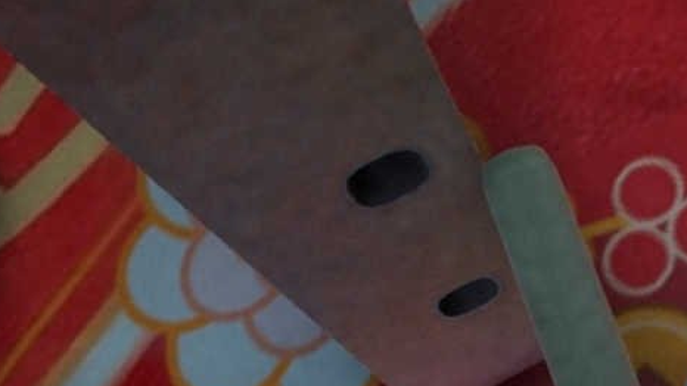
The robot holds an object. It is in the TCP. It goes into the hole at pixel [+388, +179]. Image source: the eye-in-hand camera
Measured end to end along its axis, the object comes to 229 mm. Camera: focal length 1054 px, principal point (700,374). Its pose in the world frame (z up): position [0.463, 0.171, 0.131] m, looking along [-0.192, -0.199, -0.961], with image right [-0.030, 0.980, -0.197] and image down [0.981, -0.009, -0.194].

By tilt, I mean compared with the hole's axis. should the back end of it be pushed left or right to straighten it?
right

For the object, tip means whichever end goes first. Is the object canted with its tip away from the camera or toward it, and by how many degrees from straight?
Tip toward the camera, 2°

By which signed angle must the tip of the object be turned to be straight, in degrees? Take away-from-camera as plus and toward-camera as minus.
+2°

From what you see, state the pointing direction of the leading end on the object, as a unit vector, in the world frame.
[-0.92, -0.39, 0.02]

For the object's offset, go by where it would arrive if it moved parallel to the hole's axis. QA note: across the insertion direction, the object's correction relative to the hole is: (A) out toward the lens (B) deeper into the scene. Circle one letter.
B

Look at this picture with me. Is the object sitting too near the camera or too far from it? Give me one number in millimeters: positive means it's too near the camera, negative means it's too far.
+1.5 mm

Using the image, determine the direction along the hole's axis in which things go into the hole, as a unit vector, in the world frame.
[-0.86, -0.51, 0.00]

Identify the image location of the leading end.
(512,156)

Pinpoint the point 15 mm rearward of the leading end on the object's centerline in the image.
(573,321)

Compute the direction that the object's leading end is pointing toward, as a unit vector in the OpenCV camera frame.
[-0.36, -0.90, 0.24]

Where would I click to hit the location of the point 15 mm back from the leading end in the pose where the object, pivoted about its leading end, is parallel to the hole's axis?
(594,309)

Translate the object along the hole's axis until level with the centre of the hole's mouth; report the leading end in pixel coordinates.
(492,119)
